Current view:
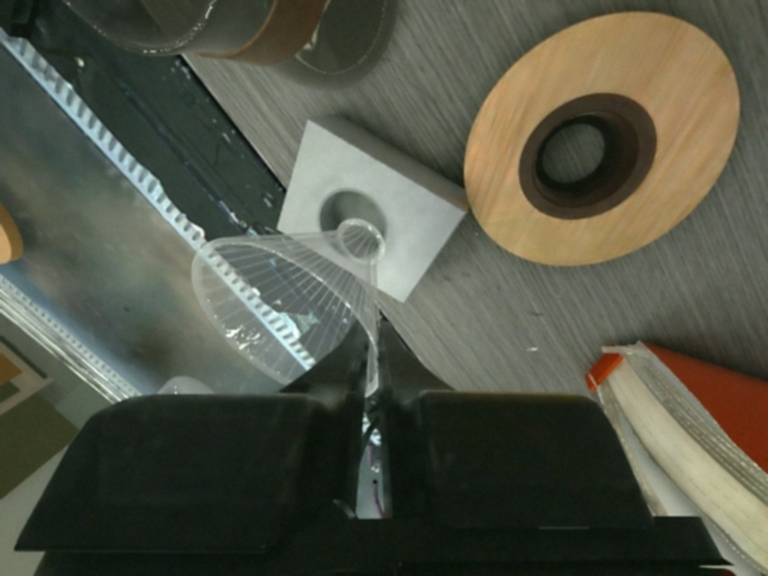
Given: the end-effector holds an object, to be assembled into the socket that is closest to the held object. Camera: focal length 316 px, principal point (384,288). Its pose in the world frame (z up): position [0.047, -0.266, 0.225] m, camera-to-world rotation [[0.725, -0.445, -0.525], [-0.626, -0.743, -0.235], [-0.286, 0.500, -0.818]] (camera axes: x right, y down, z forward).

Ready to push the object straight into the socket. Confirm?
No. Swing the object's tail end 6 degrees to the right and 9 degrees toward the top of the picture, pivoting on its leading end. Shift the object 11 mm to the left and 5 mm toward the top of the picture. Then guide it straight in.
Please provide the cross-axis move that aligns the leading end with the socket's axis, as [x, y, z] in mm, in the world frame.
[-4.8, 11.2, 0.0]
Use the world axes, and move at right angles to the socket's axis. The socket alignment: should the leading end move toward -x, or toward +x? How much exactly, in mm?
5 mm -x
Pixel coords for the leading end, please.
(361,242)
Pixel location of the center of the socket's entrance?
(351,226)
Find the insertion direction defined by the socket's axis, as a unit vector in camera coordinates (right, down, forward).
[0.29, -0.50, 0.82]
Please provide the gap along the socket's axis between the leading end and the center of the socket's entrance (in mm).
12
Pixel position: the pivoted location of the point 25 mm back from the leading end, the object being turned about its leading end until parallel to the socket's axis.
(345,259)
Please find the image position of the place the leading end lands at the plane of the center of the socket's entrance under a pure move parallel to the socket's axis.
(367,235)
